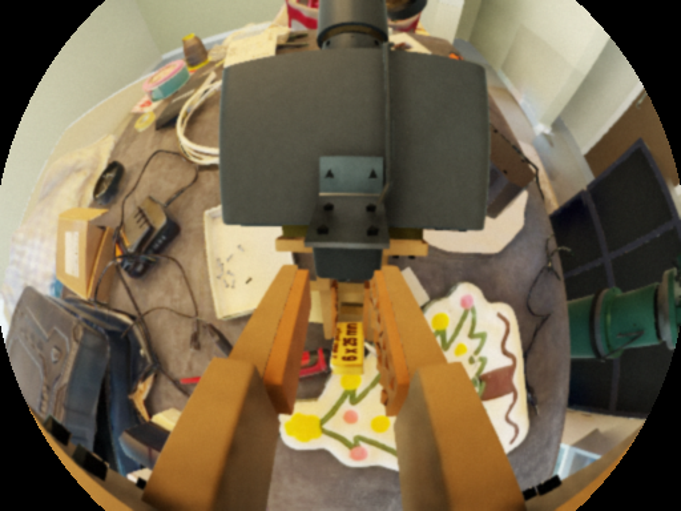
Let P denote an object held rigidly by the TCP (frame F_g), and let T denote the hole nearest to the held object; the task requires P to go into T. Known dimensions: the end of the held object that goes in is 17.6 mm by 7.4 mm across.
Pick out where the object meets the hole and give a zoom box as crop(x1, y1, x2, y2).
crop(300, 270, 440, 410)
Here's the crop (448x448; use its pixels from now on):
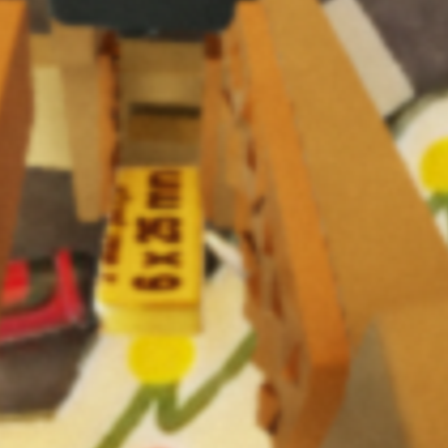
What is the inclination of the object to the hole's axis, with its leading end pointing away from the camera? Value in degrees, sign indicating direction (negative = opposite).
-1
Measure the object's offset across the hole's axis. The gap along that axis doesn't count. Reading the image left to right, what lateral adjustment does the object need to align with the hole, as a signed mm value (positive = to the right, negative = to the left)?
+2.0 mm
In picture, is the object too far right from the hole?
No
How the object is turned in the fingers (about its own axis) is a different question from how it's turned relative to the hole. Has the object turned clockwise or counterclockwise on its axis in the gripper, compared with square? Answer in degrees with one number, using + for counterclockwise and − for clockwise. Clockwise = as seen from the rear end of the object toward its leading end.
4
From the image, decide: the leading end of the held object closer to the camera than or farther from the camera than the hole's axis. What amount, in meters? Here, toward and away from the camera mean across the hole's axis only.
Farther, 0.0113 m
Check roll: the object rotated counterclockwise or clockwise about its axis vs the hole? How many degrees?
Counterclockwise, 5 degrees
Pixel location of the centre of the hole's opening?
x=174, y=123
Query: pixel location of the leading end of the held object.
x=160, y=178
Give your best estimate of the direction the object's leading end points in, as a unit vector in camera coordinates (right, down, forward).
[0.09, -0.29, 0.95]
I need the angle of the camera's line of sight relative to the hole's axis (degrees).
28 degrees
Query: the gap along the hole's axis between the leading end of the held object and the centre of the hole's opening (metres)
0.0031 m
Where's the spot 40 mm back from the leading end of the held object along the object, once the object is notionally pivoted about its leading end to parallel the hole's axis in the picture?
x=149, y=309
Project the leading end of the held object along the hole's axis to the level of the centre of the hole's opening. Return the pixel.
x=161, y=170
